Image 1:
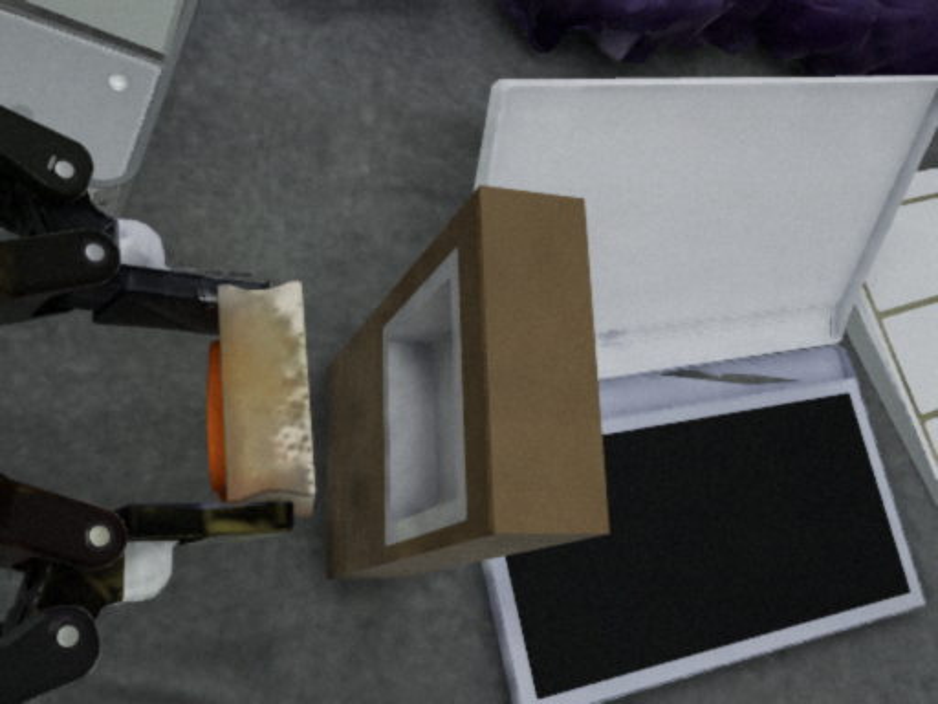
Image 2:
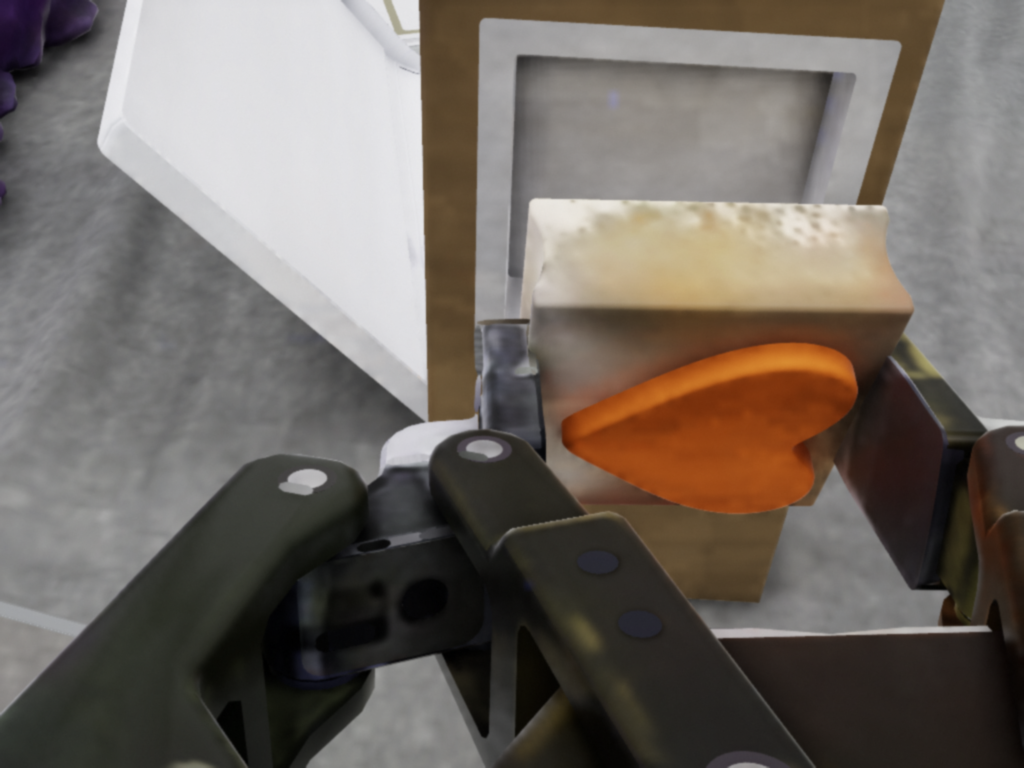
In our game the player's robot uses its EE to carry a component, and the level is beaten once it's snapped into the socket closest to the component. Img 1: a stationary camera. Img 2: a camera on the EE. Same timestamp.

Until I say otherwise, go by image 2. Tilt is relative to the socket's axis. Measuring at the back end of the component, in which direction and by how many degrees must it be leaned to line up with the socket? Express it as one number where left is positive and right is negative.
+2°

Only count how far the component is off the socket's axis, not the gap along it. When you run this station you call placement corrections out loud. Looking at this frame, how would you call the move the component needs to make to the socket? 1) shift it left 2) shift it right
1

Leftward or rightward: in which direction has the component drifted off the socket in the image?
Rightward

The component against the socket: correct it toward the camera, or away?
away

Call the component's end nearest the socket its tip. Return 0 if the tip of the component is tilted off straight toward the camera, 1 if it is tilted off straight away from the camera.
0

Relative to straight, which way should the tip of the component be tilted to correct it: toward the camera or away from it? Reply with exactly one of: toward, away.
away
